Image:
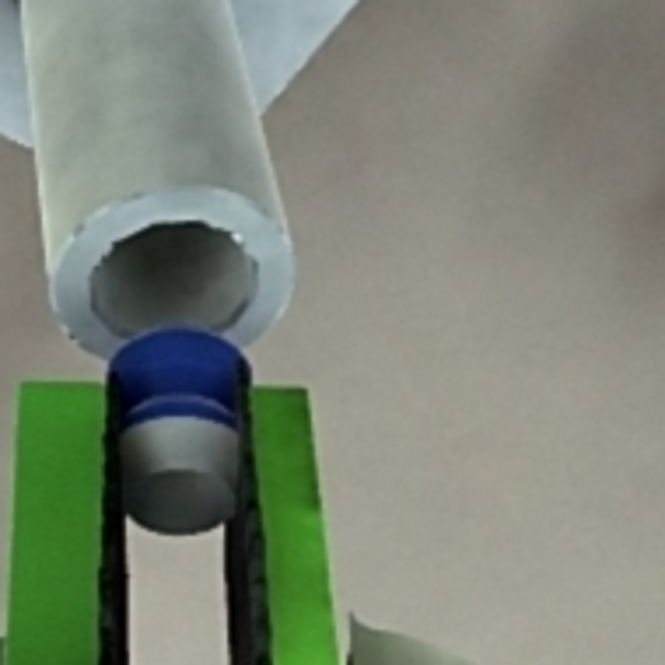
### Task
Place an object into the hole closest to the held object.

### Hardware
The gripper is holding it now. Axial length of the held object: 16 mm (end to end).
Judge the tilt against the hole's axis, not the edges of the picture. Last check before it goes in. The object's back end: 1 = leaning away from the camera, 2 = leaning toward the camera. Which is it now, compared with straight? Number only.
1

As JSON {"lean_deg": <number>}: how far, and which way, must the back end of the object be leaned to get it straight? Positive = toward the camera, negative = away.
{"lean_deg": 3}

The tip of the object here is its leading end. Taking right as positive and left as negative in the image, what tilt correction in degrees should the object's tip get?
-7°

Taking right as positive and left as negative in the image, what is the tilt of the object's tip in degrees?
7°

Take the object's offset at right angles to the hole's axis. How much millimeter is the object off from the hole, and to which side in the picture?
1 mm to the left

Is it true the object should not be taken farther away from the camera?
Yes
